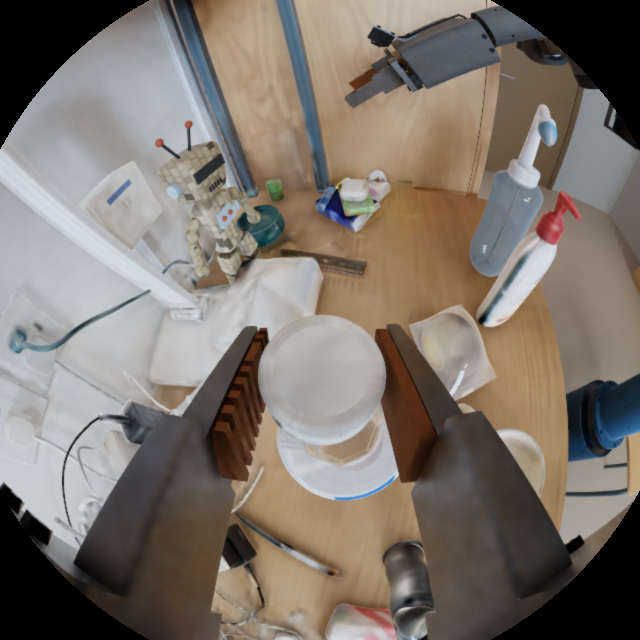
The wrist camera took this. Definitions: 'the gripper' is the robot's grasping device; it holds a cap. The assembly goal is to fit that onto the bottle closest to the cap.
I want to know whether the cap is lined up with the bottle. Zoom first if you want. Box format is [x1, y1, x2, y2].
[180, 280, 440, 540]
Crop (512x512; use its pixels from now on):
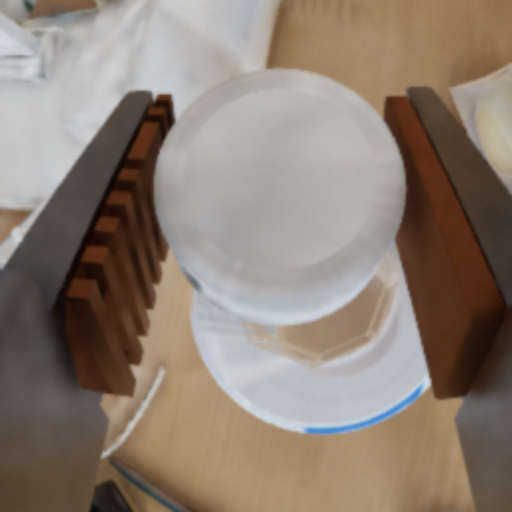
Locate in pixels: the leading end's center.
[279, 215]
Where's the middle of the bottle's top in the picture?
[311, 281]
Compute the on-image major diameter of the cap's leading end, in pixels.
218 px
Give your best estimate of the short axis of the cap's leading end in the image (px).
207 px
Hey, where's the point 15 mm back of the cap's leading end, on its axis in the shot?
[279, 179]
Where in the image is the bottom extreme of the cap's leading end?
[279, 325]
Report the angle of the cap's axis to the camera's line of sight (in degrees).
15 degrees
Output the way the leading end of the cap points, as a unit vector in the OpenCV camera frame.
[0.00, 0.52, 0.86]
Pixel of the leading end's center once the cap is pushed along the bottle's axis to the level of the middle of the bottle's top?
[283, 221]
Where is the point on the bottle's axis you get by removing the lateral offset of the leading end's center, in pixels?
[308, 278]
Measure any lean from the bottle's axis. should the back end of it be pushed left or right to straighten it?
left
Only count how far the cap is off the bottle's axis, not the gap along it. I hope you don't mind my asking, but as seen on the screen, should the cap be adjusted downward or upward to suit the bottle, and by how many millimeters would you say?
Downward, 9 mm
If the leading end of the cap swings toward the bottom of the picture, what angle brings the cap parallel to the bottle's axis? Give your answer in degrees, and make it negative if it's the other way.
-1
